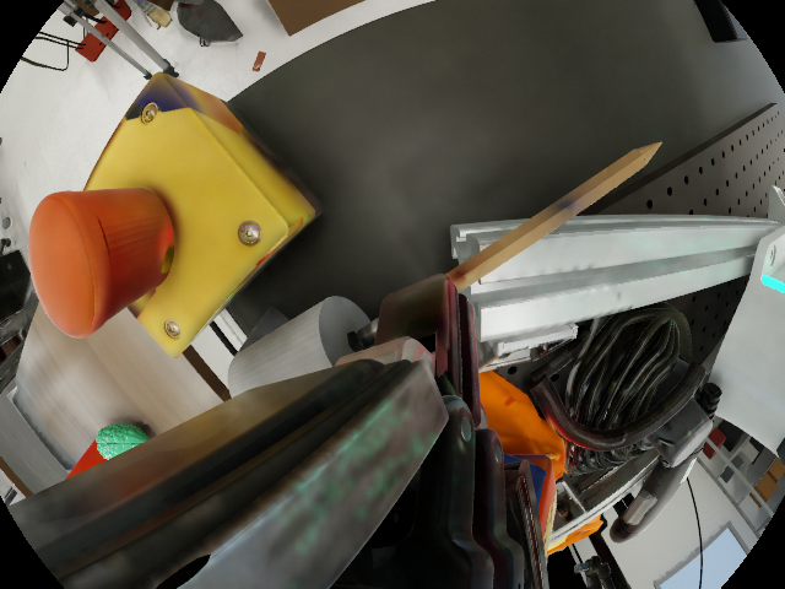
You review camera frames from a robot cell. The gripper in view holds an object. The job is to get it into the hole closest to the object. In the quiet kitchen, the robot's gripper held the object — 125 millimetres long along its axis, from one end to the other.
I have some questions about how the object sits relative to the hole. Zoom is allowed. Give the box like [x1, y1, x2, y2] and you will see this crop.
[300, 270, 430, 400]
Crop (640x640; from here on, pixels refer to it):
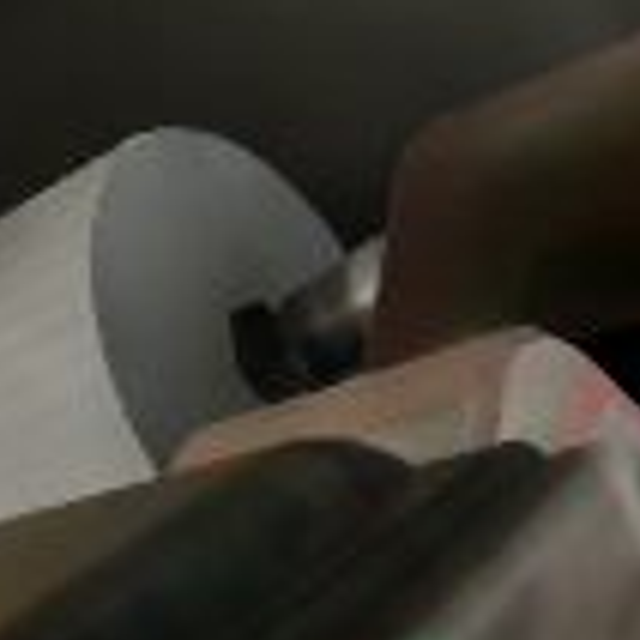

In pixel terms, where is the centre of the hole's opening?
[270, 357]

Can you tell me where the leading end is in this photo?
[304, 346]

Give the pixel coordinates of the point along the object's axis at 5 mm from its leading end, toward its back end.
[366, 307]

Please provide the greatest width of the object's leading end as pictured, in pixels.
106 px

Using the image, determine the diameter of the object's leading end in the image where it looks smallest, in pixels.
41 px

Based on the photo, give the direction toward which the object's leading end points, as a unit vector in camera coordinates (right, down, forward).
[-0.81, 0.53, 0.23]

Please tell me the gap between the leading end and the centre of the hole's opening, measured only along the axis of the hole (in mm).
1 mm

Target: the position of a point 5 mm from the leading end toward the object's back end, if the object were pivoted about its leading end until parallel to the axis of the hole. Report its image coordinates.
[366, 316]

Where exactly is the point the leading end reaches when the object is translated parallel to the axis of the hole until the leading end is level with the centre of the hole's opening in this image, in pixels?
[286, 354]

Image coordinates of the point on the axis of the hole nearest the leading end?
[288, 348]

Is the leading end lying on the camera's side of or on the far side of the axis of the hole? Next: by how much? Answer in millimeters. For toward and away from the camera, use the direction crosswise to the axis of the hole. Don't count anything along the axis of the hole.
Far side, 2 mm

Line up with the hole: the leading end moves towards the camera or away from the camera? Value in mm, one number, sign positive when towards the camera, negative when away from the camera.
2

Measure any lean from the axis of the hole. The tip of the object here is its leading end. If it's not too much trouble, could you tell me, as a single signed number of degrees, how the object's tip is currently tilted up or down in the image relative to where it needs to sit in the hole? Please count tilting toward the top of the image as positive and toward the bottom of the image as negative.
-6°

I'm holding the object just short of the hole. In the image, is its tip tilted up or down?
Down

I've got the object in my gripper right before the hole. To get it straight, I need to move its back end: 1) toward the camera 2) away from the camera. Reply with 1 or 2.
1

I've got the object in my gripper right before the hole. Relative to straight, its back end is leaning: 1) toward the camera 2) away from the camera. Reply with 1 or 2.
2
